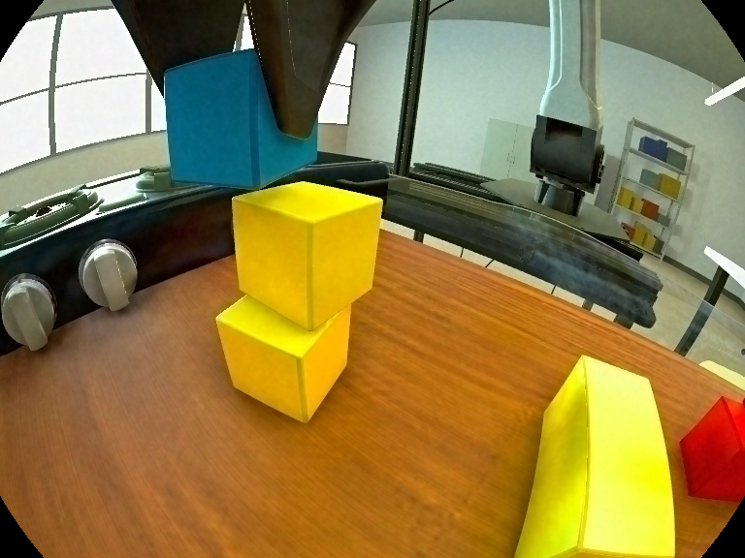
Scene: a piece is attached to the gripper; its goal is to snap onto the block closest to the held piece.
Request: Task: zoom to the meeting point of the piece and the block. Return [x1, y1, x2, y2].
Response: [80, 0, 460, 380]
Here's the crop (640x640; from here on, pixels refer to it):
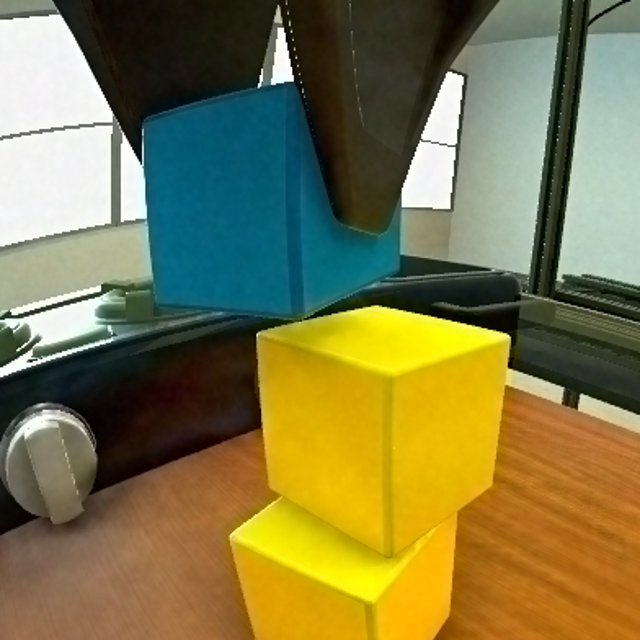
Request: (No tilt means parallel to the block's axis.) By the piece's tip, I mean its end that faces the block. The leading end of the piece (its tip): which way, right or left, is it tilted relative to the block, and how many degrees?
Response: Right, 2.9°
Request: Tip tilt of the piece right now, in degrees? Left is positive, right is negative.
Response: -2.9°
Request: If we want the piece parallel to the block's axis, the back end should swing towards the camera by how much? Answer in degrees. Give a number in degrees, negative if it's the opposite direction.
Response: -5.2
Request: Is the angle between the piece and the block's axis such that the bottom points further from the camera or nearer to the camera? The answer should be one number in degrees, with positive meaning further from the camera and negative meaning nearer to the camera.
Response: 5.2
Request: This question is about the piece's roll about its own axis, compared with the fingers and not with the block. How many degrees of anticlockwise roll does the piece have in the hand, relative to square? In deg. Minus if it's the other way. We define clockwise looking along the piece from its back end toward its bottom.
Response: -0.9
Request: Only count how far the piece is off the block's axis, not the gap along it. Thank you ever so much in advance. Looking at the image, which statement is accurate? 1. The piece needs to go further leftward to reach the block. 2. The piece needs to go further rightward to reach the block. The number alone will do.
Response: 2
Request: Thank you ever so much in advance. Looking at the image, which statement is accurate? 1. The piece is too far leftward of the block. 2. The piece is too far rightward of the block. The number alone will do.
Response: 1
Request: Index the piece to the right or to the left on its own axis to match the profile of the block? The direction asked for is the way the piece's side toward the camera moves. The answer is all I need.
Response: left
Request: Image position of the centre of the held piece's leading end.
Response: (279, 286)
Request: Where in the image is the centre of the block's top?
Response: (382, 329)
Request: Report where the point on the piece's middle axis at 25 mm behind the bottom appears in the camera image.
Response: (274, 128)
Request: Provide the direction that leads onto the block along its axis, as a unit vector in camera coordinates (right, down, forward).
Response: [-0.10, 0.87, 0.49]
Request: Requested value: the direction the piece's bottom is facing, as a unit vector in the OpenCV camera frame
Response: [-0.08, 0.82, 0.57]
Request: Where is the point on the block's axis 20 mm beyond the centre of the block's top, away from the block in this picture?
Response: (389, 202)
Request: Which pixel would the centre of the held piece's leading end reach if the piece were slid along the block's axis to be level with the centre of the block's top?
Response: (280, 327)
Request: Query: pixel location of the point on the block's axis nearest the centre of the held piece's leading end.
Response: (384, 288)
